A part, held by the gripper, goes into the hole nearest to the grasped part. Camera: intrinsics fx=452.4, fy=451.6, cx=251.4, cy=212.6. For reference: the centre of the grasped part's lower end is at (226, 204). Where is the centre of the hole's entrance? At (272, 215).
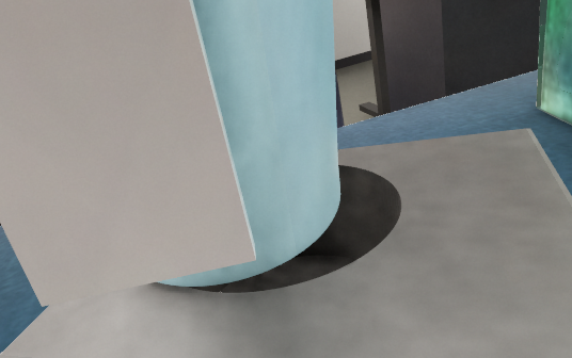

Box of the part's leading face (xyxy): [116, 148, 340, 286]
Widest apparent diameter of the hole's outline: 253 px
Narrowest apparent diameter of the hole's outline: 116 px
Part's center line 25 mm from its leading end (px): (203, 128)
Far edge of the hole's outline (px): (257, 173)
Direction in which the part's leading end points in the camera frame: [0.21, 0.80, 0.57]
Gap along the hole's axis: 7 mm
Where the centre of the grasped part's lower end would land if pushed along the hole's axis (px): (232, 225)
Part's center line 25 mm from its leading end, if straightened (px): (202, 123)
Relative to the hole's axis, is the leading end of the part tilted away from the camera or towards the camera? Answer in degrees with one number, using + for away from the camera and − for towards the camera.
+9
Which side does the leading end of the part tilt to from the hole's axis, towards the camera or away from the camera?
Away
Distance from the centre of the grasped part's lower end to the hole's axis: 12 mm
